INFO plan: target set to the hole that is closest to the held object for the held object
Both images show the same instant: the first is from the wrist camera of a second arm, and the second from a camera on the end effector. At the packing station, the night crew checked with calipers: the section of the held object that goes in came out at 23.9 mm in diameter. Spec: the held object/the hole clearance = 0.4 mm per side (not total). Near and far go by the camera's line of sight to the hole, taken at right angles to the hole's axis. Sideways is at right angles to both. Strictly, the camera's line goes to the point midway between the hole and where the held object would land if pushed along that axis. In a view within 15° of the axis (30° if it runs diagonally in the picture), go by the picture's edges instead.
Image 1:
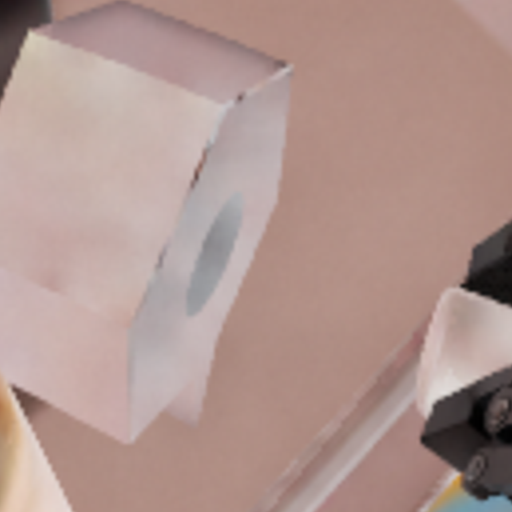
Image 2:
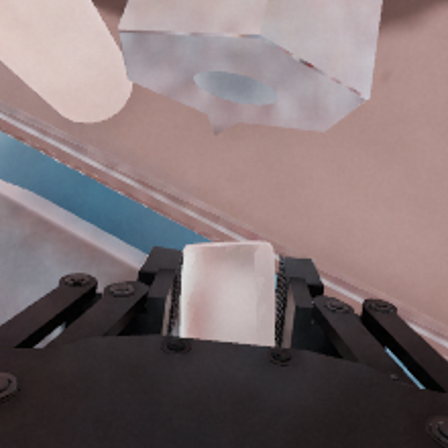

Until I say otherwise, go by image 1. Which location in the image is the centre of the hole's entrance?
(215, 255)
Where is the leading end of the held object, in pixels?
(433, 349)
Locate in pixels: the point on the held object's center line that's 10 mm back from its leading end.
(484, 369)
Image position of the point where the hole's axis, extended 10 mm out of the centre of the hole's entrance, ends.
(267, 280)
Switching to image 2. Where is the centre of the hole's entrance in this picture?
(235, 89)
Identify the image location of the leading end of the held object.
(227, 243)
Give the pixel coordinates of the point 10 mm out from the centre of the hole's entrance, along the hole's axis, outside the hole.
(227, 122)
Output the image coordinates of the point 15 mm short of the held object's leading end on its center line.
(228, 307)
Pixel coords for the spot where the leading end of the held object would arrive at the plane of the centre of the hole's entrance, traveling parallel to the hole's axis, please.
(260, 101)
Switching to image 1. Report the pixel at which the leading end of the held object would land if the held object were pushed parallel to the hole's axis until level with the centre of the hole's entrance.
(232, 241)
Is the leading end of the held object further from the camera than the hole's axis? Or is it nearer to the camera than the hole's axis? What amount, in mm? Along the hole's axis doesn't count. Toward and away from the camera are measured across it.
further, 9.0 mm
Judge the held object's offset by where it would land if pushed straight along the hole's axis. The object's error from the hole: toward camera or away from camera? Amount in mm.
Away from camera, 9.0 mm.
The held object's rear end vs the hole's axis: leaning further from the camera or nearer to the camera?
further
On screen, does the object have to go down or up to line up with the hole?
Down
